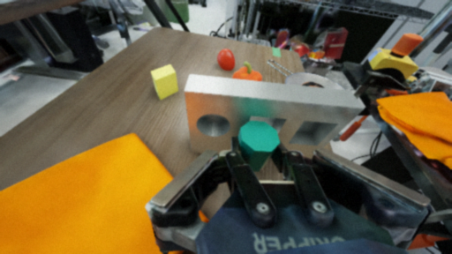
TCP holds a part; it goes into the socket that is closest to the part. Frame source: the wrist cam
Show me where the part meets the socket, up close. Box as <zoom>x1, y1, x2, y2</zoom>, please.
<zoom>220, 80, 320, 180</zoom>
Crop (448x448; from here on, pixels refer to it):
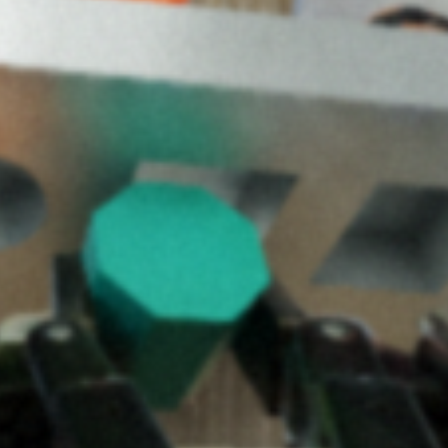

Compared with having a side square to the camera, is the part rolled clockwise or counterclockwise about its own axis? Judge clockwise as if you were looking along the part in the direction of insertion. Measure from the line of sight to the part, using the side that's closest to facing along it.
Clockwise

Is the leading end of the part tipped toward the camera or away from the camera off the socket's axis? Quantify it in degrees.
0.2° away

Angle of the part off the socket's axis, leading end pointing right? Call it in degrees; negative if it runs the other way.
-1.5
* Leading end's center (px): (147, 237)
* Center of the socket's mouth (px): (195, 225)
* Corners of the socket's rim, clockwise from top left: (139, 160), (300, 175), (240, 278), (105, 267)
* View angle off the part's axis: 51.7°
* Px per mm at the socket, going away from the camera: 2.5
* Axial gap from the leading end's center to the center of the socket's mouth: 2 mm
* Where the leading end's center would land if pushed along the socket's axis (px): (146, 230)
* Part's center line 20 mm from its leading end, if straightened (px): (154, 305)
